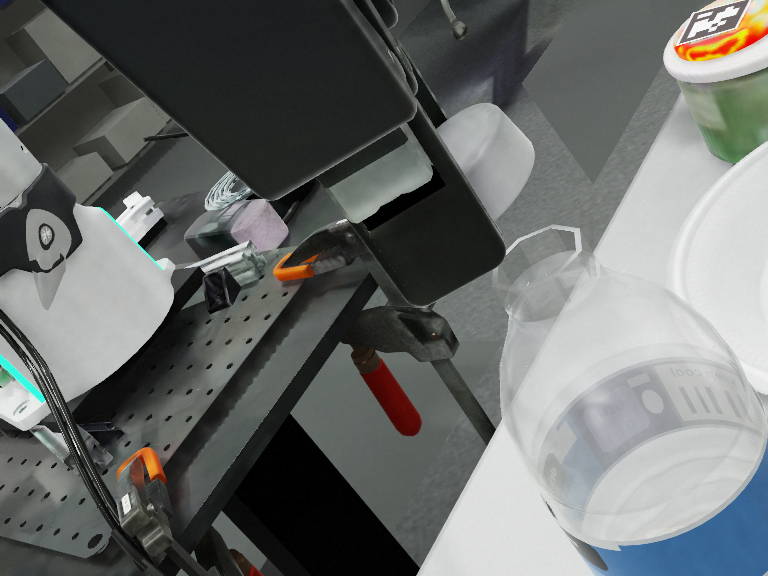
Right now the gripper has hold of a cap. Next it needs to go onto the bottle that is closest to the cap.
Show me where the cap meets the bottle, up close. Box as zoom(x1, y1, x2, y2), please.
zoom(310, 30, 680, 400)
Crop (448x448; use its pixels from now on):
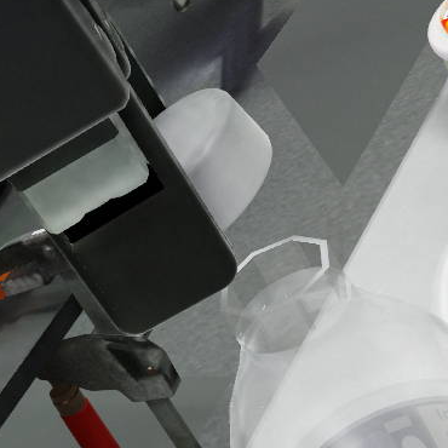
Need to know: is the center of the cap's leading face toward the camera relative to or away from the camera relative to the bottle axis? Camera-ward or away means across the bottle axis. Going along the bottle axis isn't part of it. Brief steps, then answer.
Bottom at [205, 199], bottle at [273, 276]
Gap along the axis ≈ 29.0 mm
Pushed straight on, it lands at [279, 322]
Its miss has a component of 43.3 px toward the camera
Scale that way ≈ 2.82 px/mm
Offset = 43.3 / 2.82 = 15.4 mm
Answer: Toward
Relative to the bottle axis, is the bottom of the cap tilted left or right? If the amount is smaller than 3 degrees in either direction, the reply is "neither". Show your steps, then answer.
Bottom at [205, 199]
10 mm back along its center line: [166, 160]
If it were straight, that would be at [177, 152]
The difference has a component of 13.2 px left
At about 6.09 px/mm, that's 13.2 / 6.09 = 2.2 mm
Its top leans asin(2.2 / 10) = 13° that way, so its bottom points right
Answer: Right
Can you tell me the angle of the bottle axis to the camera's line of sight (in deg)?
59
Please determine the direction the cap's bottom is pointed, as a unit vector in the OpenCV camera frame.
[0.69, 0.60, 0.41]
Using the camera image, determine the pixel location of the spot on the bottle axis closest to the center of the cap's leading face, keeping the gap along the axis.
[203, 157]
